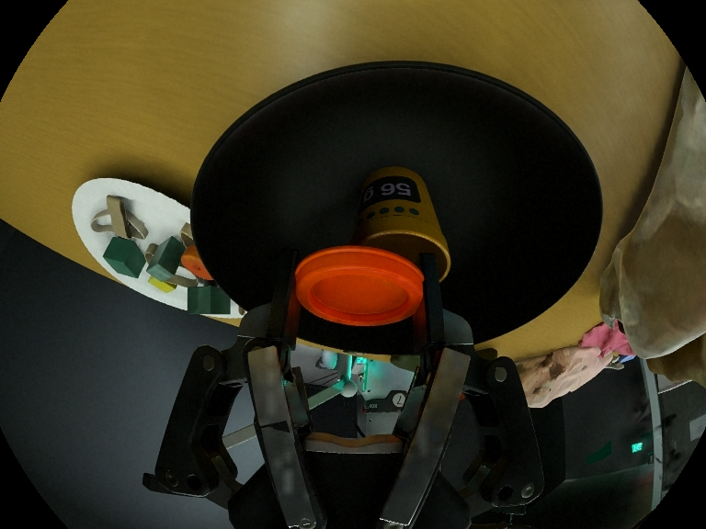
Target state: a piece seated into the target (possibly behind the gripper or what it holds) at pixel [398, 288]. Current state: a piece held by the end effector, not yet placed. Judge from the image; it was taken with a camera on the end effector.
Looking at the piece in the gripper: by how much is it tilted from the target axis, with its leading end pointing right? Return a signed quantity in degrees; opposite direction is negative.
0
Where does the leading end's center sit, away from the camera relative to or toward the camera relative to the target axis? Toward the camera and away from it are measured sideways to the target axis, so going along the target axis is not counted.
toward
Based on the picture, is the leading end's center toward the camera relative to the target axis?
yes
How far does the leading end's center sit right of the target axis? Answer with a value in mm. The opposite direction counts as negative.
-16.0
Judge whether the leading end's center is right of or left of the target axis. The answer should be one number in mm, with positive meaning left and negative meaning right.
16.0
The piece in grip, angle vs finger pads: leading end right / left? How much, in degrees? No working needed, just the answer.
2° right
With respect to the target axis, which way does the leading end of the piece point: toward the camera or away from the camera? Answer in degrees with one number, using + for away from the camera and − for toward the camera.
1
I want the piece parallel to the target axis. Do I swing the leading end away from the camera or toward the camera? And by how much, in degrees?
1° toward
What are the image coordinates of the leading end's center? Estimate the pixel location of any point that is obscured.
[359, 284]
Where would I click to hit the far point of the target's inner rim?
[388, 349]
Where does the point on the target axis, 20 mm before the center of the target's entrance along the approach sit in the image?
[399, 333]
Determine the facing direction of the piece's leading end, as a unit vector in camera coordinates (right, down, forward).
[0.07, -0.81, 0.58]
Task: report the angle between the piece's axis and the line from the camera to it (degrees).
59
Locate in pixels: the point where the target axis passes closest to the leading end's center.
[398, 290]
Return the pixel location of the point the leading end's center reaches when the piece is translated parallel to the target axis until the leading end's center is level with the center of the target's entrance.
[360, 282]
